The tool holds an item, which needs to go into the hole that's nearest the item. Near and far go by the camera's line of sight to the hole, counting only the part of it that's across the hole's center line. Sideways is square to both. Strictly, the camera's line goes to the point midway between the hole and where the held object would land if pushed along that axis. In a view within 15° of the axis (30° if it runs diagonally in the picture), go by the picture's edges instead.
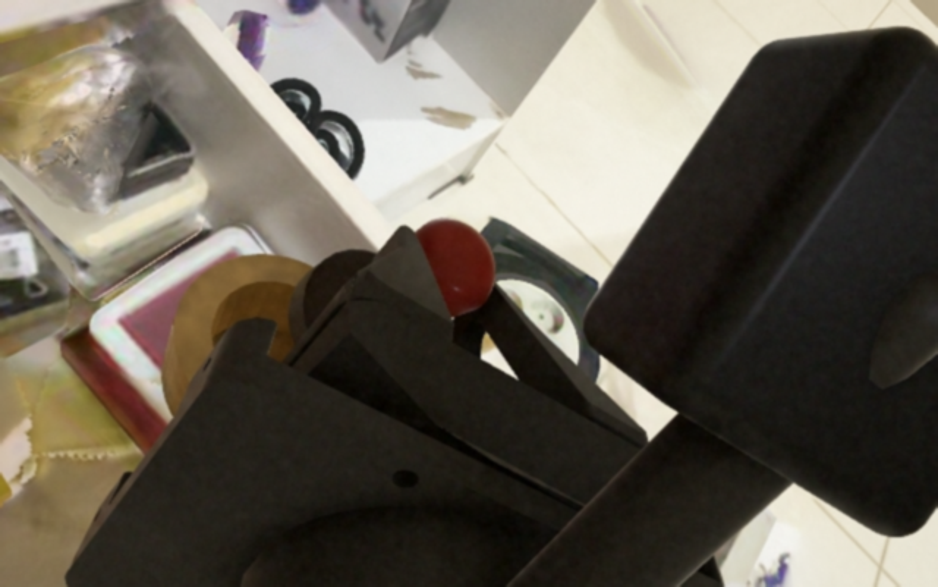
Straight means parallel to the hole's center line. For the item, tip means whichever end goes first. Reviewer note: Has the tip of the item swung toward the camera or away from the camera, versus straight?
The tip has swung 6° away from the camera.
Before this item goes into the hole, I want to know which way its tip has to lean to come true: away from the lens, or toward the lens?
Toward the lens
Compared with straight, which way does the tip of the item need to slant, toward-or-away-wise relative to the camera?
Toward the camera
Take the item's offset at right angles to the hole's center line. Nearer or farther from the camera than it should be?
nearer
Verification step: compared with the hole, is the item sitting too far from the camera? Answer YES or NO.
NO
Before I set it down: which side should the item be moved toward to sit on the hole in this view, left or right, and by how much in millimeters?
Left, 20 millimeters
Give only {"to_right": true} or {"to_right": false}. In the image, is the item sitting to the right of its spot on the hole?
{"to_right": true}
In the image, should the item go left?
Yes
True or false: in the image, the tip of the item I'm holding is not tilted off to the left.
False
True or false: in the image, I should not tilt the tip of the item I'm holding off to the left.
True
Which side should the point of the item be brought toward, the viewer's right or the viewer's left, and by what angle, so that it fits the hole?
The viewer's right, 13°
